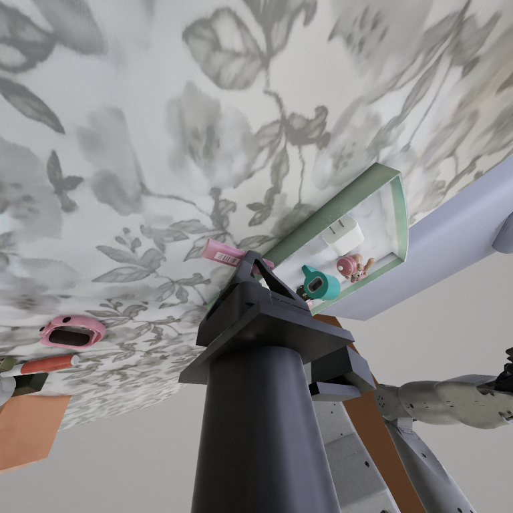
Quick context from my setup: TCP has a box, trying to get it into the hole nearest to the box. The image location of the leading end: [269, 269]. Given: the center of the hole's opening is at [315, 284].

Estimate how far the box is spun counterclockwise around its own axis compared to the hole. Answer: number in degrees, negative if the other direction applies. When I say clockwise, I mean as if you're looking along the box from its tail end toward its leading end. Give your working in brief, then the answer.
Across its leading end, its midline runs from [264, 274] to [274, 264]
Matched to the hole, that would run from [265, 274] to [274, 264]
So it's rolled about 2° clockwise
Final answer: -2
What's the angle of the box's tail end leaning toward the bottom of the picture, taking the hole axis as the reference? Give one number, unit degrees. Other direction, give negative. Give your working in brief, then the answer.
Leading end at [269, 269]
50 mm back along its center line: [232, 257]
If it were straight, that would be at [232, 260]
The difference has a component of 3.8 px toward the top of the picture
At about 0.97 px/mm, that's 3.8 / 0.97 = 3.9 mm
Its tail end leans asin(3.9 / 50) = 4° that way, so its leading end points toward the bottom of the picture
Final answer: -4
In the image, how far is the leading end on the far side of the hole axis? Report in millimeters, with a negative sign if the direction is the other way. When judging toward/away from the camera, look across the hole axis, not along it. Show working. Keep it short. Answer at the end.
Leading end at [269, 269], hole at [315, 284]
Gap along the axis ≈ 91.0 mm
Pushed straight in, it lands at [314, 280]
Its miss has a component of 1.8 px to the far side
Scale that way ≈ 0.59 px/mm
Offset = 1.8 / 0.59 = 3.1 mm
Final answer: 3.1
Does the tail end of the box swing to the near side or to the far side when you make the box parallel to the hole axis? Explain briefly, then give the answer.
If it were straight, the box would be seen about 50° from end-on
It's seen about 54° from end-on
Its tail end leans 54 - 50 = 4° to the far side, so its leading end points to the near side
Final answer: near side
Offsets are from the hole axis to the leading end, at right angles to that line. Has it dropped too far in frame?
No
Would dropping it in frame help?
Yes
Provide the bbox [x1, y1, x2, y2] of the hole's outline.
[308, 277, 322, 291]
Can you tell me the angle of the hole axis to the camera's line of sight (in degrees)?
34 degrees
